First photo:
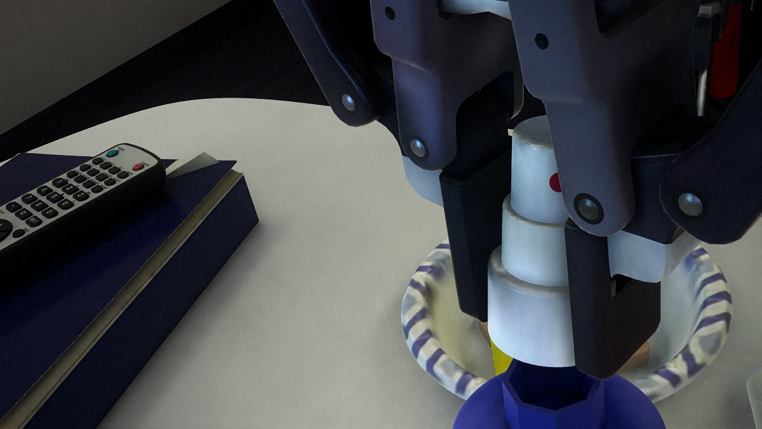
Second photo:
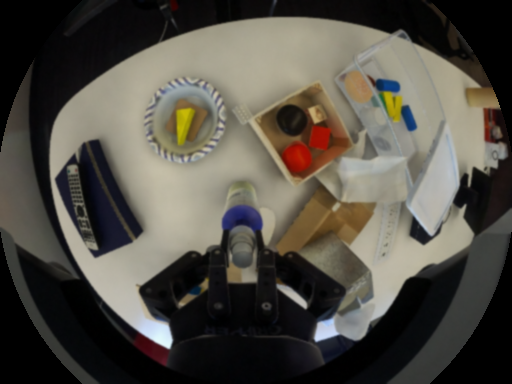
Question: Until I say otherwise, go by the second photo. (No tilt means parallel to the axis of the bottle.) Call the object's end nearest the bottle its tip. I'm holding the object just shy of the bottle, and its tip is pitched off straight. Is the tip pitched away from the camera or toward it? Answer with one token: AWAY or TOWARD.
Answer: AWAY
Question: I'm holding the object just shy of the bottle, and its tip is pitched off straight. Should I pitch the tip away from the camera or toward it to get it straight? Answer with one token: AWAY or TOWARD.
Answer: TOWARD
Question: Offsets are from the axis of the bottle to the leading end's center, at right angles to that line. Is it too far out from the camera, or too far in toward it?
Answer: Too far in toward the camera, 1.8 mm.
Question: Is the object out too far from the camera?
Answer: No
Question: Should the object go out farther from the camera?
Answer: Yes
